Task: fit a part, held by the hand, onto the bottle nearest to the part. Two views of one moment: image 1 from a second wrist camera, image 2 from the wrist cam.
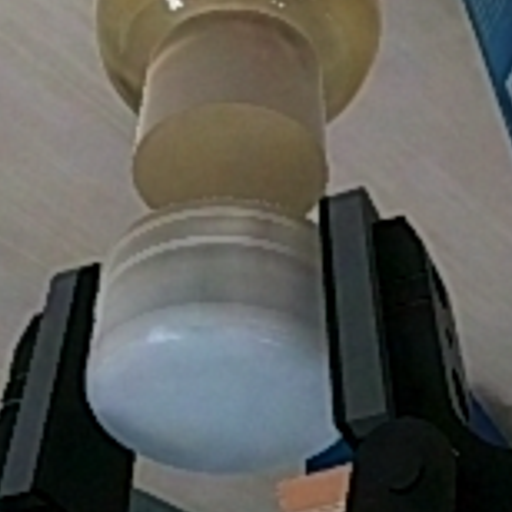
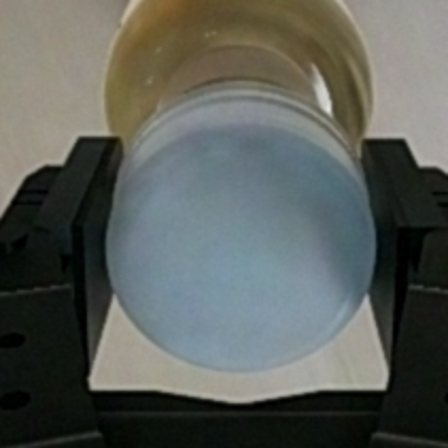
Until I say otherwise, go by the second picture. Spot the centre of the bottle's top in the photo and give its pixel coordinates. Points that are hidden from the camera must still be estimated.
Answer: (239, 166)
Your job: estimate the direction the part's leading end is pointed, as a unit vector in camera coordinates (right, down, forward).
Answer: [-0.04, -0.29, 0.96]
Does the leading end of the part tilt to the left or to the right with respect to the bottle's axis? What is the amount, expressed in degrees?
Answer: 0 degrees
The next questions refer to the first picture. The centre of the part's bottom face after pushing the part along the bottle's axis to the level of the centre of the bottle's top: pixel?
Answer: (233, 183)
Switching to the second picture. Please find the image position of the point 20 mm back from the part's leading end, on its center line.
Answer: (241, 258)
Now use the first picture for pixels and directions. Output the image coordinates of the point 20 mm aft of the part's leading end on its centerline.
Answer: (221, 403)
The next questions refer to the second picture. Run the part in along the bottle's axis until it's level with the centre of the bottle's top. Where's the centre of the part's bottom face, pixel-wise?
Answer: (241, 154)
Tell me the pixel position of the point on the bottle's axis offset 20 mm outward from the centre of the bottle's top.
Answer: (239, 210)
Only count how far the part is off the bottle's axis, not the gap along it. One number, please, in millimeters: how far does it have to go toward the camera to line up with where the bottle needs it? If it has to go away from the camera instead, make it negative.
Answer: -2 mm
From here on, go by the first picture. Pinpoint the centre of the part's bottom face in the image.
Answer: (229, 285)
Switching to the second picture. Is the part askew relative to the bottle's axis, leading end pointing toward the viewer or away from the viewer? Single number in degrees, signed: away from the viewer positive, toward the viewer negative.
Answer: -2
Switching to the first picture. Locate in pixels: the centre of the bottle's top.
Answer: (230, 175)
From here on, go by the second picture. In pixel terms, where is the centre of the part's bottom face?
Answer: (241, 200)
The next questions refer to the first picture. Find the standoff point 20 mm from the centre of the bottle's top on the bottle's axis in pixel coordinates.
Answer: (225, 269)
